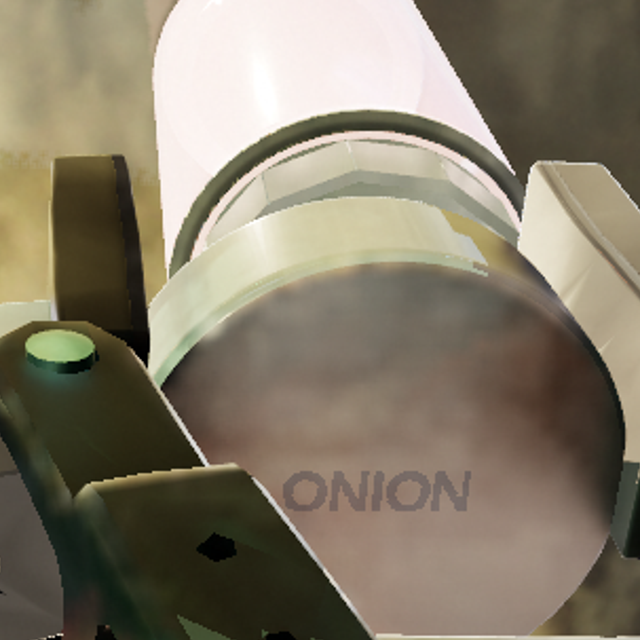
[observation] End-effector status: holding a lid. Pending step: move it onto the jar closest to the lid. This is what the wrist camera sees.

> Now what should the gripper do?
Tilt the lid's rear end 4° left, pivoting on its leading end. Shift the lid 4.6 mm right and 7.6 mm farther from the camera. Then guide it straight on.
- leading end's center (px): x=346, y=416
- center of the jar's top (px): x=370, y=330
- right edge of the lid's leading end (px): x=578, y=347
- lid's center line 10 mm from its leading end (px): x=368, y=472
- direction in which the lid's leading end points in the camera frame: [-0.04, -0.38, 0.93]
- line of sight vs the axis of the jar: 28°
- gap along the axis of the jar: 28.8 mm
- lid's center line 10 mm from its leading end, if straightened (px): x=361, y=474
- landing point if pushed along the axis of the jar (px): x=311, y=280
